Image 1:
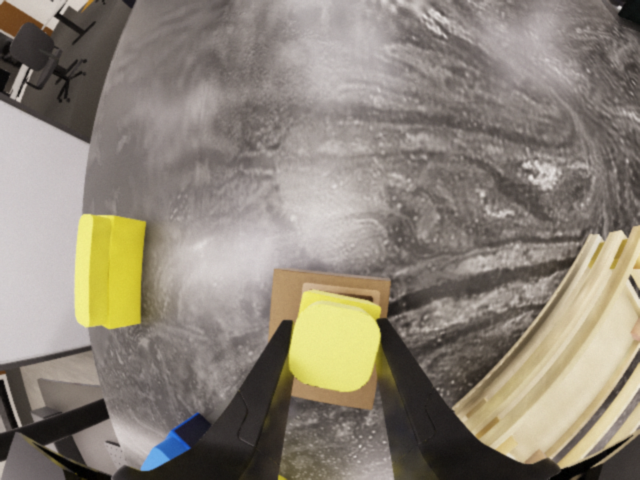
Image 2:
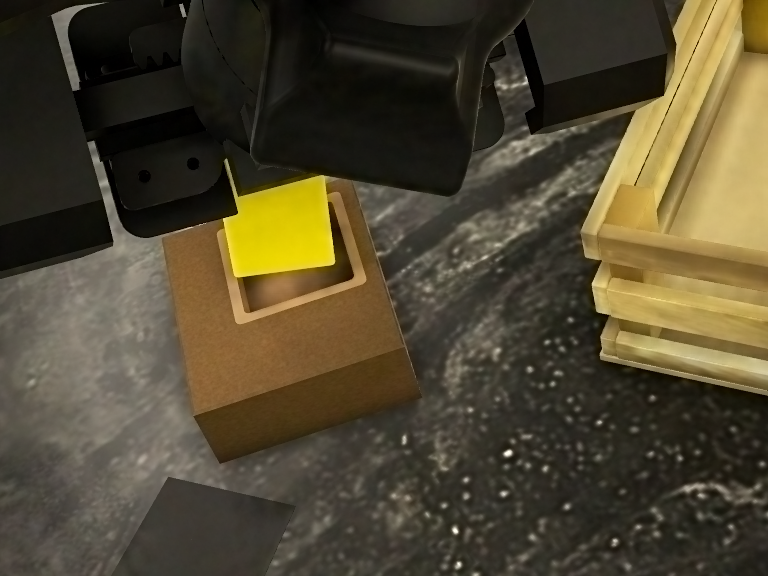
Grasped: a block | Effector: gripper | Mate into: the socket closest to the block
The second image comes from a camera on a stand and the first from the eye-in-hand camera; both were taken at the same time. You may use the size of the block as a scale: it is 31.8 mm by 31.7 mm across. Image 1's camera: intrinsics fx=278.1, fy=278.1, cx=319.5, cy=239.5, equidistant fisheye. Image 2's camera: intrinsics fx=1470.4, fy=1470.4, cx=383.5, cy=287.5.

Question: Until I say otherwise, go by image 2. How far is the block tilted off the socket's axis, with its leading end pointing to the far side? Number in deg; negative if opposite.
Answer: -4

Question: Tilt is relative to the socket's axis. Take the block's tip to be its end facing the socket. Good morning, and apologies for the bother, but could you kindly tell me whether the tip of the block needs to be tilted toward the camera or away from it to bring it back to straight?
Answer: Away

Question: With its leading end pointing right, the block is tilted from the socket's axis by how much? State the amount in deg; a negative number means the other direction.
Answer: -10

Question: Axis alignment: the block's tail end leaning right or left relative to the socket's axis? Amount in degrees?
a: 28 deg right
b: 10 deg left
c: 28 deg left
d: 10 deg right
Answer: d

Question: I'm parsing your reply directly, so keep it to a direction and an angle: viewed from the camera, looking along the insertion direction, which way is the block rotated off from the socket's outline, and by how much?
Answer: clockwise 6°

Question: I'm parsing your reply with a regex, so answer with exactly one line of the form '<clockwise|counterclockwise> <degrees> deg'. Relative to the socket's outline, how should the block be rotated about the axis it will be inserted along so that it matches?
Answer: counterclockwise 6 deg

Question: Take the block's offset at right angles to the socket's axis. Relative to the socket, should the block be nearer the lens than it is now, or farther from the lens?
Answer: Nearer

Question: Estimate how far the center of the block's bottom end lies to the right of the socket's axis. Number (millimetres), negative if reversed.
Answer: 0

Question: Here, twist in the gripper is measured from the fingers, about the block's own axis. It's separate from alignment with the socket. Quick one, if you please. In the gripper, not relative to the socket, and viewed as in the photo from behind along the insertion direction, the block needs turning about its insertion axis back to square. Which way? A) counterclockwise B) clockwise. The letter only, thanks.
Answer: A
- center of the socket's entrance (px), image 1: (336, 325)
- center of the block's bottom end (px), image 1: (334, 324)
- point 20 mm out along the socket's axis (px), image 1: (329, 333)
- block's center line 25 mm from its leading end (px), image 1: (334, 332)
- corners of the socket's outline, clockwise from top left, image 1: (308, 288), (373, 296), (365, 360), (302, 350)
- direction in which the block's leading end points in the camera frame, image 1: [0.05, 0.16, 0.99]
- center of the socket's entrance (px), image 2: (289, 256)
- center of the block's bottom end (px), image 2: (281, 239)
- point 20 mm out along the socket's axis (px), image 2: (272, 214)
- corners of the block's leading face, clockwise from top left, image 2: (230, 214), (327, 201), (335, 265), (234, 278)
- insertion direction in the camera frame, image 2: [0.22, 0.63, 0.74]
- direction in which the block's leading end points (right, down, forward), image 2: [0.07, 0.74, 0.67]
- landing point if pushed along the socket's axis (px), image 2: (287, 252)
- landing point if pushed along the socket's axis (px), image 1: (336, 321)

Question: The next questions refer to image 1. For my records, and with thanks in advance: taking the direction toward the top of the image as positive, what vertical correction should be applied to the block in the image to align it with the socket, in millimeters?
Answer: -2 mm

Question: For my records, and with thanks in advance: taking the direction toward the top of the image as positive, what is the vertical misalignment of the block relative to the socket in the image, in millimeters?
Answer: +2 mm
